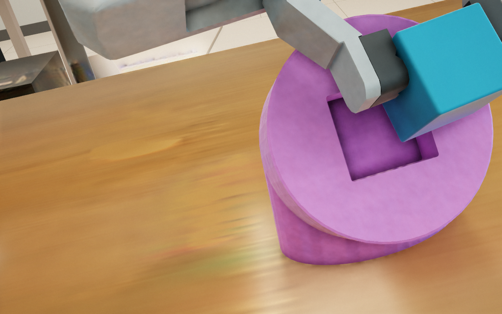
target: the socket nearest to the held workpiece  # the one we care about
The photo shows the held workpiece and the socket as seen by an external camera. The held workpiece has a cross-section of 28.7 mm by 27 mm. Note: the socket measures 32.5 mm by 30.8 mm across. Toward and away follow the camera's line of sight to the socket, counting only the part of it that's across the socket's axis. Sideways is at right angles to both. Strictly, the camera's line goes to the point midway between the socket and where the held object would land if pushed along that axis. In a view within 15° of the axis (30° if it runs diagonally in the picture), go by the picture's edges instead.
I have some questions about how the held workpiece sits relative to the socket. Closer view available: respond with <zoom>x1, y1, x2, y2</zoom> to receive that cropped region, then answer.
<zoom>252, 0, 502, 250</zoom>
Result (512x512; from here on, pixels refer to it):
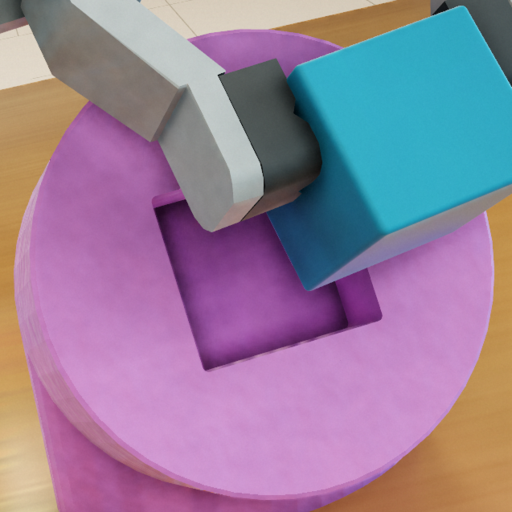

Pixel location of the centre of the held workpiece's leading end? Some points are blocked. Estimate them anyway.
[342, 190]

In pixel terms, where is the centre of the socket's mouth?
[267, 258]

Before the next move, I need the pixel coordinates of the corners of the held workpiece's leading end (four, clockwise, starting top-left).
[231, 148], [378, 92], [454, 232], [304, 294]

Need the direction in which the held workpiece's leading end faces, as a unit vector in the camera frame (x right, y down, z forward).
[-0.09, 0.25, 0.96]

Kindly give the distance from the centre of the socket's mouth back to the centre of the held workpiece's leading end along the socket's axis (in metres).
0.0050 m

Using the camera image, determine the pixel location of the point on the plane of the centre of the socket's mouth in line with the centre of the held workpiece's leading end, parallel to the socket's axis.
[330, 196]

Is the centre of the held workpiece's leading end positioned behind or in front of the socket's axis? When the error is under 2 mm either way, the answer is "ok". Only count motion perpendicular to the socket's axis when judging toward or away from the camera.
behind

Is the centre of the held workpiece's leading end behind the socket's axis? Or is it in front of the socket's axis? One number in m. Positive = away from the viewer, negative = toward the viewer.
0.0150

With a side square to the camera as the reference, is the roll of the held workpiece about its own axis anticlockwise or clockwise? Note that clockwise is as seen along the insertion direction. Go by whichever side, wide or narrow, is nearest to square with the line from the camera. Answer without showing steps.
clockwise

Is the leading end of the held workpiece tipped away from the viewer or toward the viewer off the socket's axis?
toward

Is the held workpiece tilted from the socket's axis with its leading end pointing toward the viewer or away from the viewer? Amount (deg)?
toward, 5°

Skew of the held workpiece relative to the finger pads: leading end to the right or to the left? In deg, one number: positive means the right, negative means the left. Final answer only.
0

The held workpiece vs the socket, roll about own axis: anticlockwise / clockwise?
anticlockwise

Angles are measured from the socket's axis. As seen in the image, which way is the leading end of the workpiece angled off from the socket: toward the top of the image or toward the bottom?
bottom

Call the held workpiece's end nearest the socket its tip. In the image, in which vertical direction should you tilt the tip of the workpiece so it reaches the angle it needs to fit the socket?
Up

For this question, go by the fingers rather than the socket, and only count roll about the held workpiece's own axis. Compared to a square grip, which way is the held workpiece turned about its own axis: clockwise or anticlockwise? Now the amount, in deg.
anticlockwise, 1°
